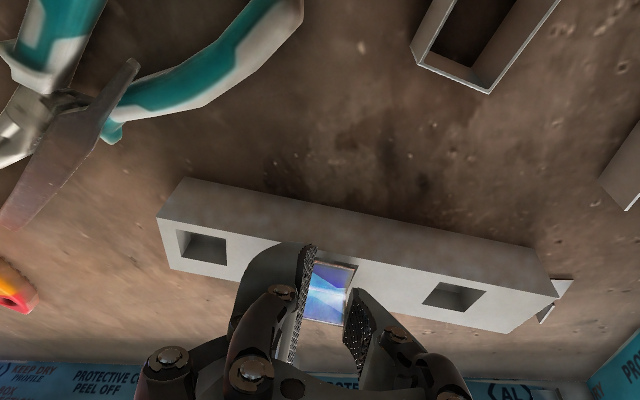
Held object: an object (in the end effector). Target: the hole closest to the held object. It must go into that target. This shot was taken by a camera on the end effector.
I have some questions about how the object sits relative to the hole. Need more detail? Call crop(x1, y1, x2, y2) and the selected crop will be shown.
crop(270, 230, 380, 340)
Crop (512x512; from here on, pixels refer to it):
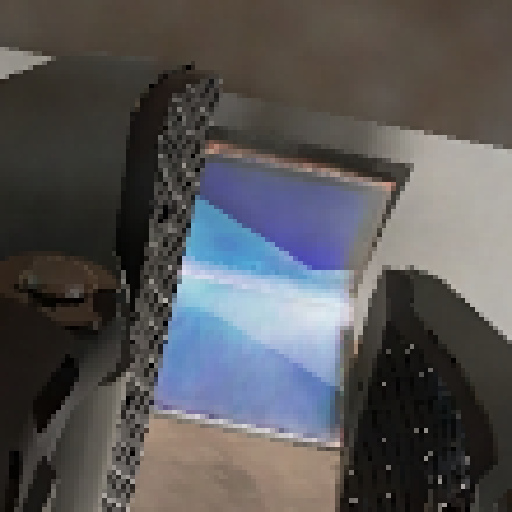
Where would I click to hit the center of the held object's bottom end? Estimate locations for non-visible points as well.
[273, 223]
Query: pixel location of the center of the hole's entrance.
[278, 203]
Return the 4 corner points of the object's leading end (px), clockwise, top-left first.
[192, 133], [393, 174], [349, 308], [160, 269]
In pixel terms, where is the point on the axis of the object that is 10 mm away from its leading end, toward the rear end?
[268, 294]
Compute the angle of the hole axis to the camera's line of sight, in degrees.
56
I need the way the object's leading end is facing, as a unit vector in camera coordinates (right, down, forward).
[0.08, -0.48, 0.87]
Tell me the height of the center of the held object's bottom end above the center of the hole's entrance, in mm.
2.6
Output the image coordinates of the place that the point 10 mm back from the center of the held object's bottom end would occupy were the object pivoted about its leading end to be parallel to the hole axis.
[265, 308]
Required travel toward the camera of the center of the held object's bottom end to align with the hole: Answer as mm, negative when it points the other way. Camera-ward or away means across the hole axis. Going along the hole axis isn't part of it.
0.0
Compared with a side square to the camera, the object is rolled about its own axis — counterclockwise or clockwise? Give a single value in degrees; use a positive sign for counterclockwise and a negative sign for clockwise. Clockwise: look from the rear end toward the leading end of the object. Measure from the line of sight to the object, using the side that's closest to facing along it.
-9
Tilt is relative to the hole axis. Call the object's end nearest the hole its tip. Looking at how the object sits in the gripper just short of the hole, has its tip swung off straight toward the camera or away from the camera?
Its tip has swung 13° away from the camera.
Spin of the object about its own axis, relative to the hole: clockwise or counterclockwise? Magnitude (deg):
1 degree counterclockwise
